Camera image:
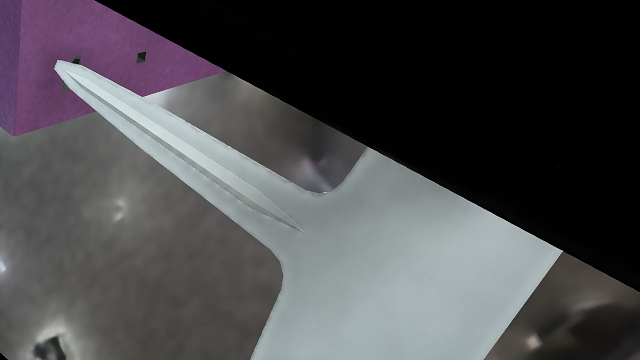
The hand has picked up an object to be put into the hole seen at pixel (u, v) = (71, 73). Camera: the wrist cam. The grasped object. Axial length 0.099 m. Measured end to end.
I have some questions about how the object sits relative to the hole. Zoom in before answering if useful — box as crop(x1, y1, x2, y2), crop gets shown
crop(0, 0, 230, 230)
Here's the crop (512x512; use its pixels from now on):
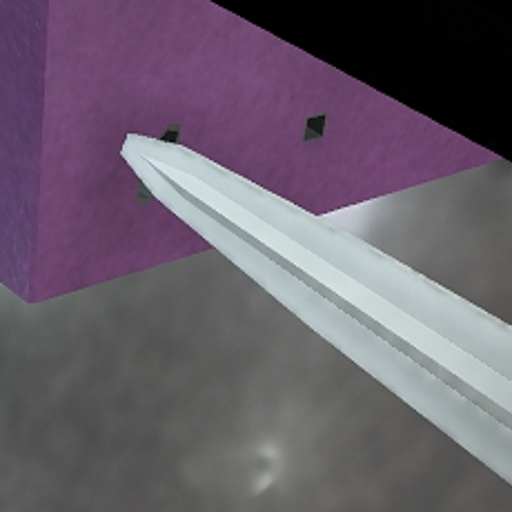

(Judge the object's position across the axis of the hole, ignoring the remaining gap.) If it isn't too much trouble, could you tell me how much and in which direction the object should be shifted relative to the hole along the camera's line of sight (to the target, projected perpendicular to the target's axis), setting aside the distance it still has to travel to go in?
10.9 mm away from the camera

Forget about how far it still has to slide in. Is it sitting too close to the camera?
Yes

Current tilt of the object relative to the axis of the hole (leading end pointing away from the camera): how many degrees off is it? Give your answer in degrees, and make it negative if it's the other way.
-4

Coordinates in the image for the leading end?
[128, 143]

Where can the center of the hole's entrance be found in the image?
[158, 164]

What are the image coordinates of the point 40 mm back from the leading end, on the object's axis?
[471, 375]

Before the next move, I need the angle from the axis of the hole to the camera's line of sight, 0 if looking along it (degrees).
49 deg

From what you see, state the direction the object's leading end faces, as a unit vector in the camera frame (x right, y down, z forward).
[-0.82, -0.53, 0.21]

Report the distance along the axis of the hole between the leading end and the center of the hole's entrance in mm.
5.4 mm

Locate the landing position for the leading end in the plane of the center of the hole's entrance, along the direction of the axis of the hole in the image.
[88, 116]

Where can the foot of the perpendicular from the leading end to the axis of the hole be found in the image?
[195, 190]
